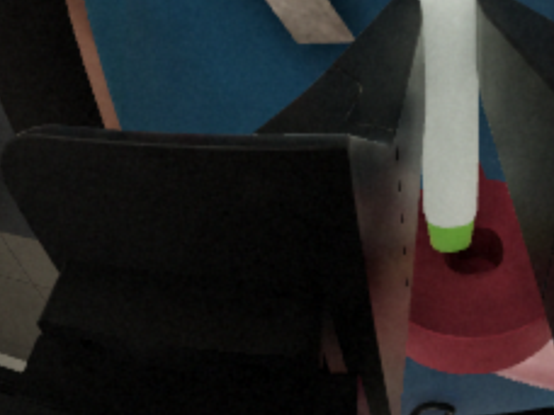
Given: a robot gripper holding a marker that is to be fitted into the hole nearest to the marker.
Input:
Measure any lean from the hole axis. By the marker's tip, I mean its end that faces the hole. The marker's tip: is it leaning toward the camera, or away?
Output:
toward
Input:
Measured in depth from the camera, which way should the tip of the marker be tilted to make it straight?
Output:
Away from the camera
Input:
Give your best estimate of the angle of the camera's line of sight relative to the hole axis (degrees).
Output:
37°
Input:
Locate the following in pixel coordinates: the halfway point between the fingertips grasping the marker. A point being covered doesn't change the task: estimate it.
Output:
(439, 15)
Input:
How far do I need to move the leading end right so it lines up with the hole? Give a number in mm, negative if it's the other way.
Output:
5.3
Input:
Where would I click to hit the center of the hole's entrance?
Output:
(473, 249)
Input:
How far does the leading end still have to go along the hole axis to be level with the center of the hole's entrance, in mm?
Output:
4.2 mm
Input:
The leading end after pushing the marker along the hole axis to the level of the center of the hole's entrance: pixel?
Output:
(450, 251)
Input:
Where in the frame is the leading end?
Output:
(450, 240)
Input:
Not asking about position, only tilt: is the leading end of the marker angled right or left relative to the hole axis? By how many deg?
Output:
0°
